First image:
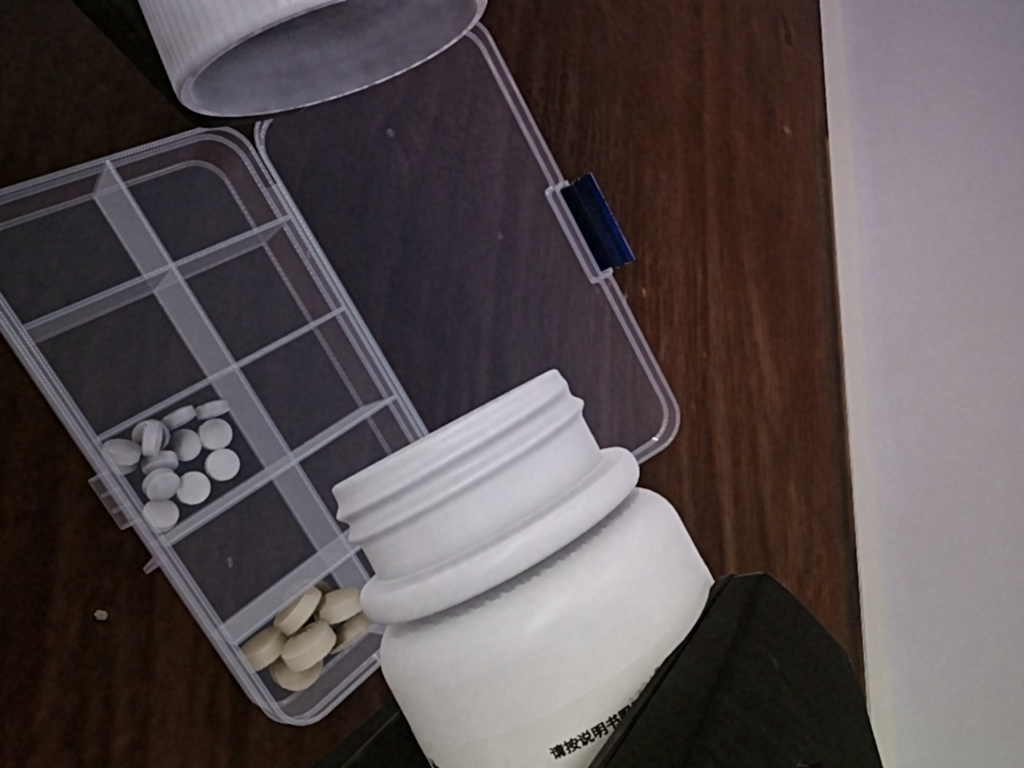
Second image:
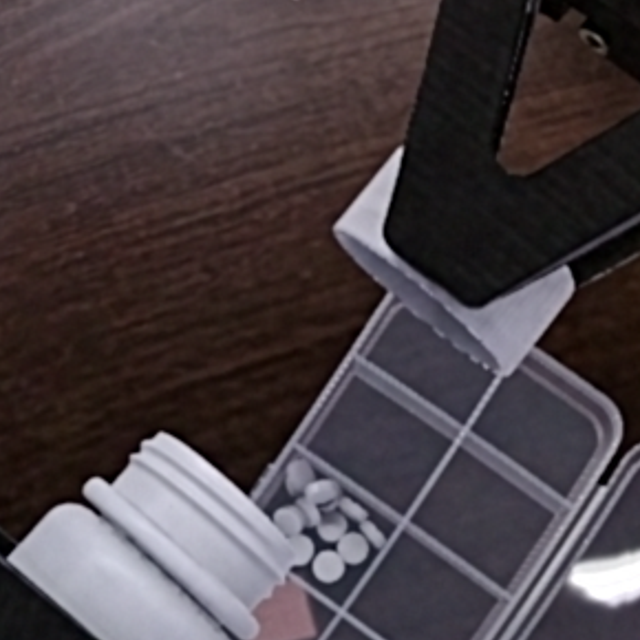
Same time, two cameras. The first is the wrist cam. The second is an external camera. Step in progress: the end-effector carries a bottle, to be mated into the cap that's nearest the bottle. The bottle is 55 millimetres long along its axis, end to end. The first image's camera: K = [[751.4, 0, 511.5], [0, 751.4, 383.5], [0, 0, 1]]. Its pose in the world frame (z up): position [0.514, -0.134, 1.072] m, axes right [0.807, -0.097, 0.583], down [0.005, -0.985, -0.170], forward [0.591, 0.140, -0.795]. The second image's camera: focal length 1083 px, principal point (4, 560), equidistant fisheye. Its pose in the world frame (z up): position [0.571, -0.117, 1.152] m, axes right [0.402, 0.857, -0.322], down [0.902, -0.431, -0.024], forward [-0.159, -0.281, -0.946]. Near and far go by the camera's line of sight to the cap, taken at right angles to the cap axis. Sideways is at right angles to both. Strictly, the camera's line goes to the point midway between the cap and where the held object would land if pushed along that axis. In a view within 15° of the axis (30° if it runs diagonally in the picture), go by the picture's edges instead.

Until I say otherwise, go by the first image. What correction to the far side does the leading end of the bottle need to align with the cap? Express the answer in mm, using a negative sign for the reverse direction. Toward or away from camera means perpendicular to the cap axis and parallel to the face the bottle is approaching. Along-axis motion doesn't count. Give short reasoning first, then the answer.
The first image: leading end at (446, 426), cap at (338, 57)
The second image: leading end at (229, 495), cap at (420, 302)
Let g be the gap along the axis, d the offset away from the first image's camera, and s the offset to the right in the first image
s ≈ -2.7 mm
In the first image it looks 34.3 mm out along the axis: 0.97 g + 0.26 d = 34.3
In the second image it looks -3.2 mm across the axis (right is positive): 0.64 d + 0.77 s = -3.2
Solving: g = 35.8 mm, d = -1.8 mm
=> 1.8

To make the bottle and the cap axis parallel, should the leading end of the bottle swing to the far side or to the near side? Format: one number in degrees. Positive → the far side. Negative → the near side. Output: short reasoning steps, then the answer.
If it were straight, the bottle would be seen about 102° from end-on
It's seen about 91° from end-on
Its rear end leans 102 - 91 = 11° to the near side, so its leading end points to the far side
=> -11

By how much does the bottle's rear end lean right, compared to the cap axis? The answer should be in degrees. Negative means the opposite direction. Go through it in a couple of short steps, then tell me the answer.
Leading end at (446, 426)
30 mm back along its center line: (588, 692)
If it were straight, that would be at (544, 683)
The difference has a component of 37.6 px right
At about 9.74 px/mm, that's 37.6 / 9.74 = 3.9 mm
Its rear end leans asin(3.9 / 30) = 7° that way, so its leading end points left
=> 7
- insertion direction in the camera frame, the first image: [-0.33, -0.92, -0.19]
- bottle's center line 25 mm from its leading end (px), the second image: (103, 634)
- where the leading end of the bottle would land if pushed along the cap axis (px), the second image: (401, 287)
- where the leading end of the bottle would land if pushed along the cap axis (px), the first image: (308, 61)

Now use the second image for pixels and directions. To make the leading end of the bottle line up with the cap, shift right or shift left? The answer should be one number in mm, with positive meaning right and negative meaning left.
3.2

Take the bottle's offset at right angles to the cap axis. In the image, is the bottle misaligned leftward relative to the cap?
Yes

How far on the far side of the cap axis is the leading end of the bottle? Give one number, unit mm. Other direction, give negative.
0.5

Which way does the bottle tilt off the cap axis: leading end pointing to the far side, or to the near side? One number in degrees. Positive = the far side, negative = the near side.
13

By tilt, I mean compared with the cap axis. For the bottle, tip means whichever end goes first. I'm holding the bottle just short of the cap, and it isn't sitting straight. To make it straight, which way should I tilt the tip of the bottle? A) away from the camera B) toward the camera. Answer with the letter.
B
